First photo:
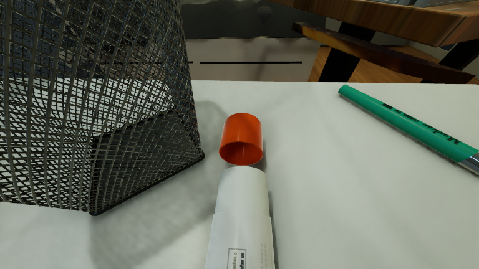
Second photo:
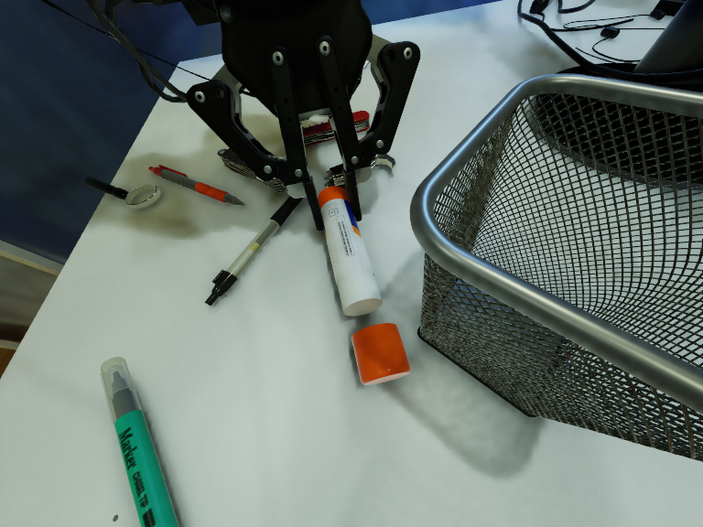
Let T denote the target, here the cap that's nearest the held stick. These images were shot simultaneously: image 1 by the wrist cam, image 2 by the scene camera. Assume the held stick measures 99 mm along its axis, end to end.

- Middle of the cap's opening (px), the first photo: [240, 154]
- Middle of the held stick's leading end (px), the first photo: [243, 177]
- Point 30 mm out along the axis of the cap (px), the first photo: [236, 207]
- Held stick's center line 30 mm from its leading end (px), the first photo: [240, 248]
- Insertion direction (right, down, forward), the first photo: [0.07, -0.75, 0.65]
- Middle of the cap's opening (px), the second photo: [374, 332]
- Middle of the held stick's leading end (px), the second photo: [363, 307]
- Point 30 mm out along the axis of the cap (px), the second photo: [362, 287]
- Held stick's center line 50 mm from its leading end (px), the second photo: [345, 244]
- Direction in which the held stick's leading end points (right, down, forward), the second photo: [0.23, 0.82, -0.52]
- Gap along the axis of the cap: 1.6 cm
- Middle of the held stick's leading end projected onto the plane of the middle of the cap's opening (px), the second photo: [369, 332]
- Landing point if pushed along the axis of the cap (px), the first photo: [244, 153]
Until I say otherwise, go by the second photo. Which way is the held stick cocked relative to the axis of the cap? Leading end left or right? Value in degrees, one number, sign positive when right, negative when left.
1
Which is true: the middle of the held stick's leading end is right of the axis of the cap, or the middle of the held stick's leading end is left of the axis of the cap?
Left
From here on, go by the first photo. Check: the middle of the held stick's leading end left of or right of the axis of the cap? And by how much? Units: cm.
Right, 0.3 cm
